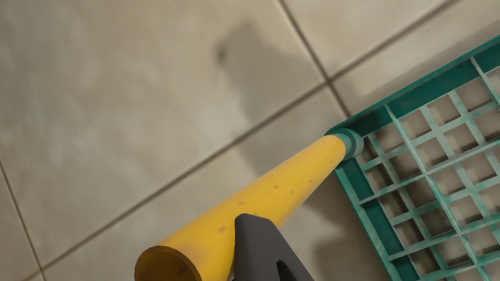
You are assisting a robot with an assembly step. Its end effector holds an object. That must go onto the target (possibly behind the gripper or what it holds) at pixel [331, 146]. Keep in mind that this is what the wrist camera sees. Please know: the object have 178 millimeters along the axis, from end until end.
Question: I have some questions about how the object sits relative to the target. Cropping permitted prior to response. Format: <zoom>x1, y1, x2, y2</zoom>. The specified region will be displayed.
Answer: <zoom>270, 100, 370, 200</zoom>
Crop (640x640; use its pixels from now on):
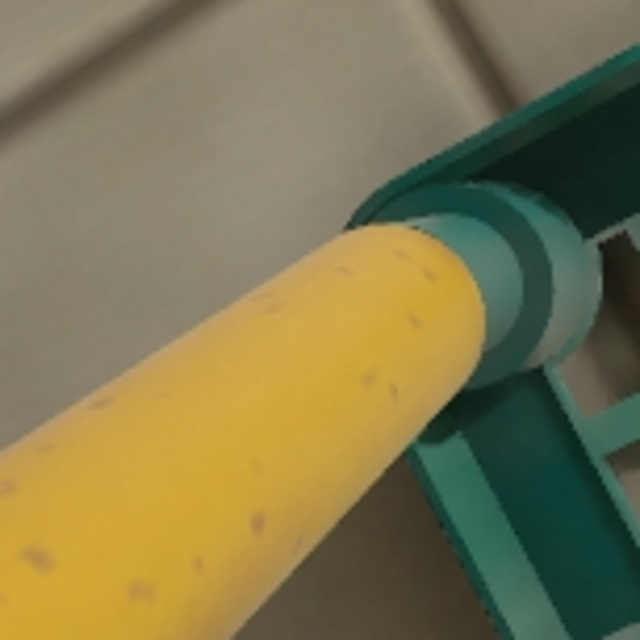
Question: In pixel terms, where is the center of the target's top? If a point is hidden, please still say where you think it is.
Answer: (395, 299)
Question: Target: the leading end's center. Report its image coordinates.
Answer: (386, 321)
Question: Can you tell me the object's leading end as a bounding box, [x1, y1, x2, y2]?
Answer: [290, 224, 485, 416]
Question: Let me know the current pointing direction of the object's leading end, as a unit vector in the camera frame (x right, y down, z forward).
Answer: [0.40, -0.15, 0.91]
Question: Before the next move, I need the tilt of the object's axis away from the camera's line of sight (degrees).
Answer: 16°
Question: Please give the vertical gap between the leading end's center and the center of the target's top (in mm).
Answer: 9.4 mm
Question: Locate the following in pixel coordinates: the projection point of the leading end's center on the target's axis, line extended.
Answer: (369, 304)
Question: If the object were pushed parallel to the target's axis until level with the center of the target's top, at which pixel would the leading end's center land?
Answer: (411, 315)
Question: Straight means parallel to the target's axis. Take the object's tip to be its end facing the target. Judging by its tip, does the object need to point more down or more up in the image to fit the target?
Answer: down
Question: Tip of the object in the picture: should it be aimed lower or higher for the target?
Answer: lower
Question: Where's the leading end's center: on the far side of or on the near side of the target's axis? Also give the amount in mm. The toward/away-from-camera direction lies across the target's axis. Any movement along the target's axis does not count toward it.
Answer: Near side, 1.2 mm
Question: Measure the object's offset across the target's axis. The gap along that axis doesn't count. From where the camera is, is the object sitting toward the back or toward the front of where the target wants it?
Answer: front
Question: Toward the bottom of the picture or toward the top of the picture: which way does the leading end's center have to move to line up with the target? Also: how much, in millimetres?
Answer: Up, 1.9 mm
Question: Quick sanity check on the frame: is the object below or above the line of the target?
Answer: Below
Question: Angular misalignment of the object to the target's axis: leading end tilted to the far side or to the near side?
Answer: Far side
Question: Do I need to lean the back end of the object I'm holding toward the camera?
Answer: No.
